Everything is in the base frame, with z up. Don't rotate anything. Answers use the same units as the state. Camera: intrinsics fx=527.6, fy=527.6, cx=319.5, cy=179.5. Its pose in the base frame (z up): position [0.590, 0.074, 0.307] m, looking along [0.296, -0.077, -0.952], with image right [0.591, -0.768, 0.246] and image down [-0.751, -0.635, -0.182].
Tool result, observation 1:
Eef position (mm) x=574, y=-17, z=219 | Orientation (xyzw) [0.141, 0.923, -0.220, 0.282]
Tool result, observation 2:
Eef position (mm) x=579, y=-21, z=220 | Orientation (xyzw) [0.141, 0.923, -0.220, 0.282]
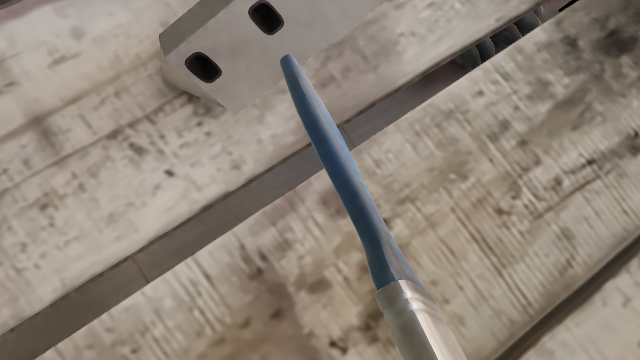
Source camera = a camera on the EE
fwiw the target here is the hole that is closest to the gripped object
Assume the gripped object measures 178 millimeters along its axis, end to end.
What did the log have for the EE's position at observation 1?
x=574, y=-17, z=219

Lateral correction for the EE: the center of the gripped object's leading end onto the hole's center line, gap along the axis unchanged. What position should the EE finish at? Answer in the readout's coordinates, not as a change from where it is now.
x=579, y=-20, z=221
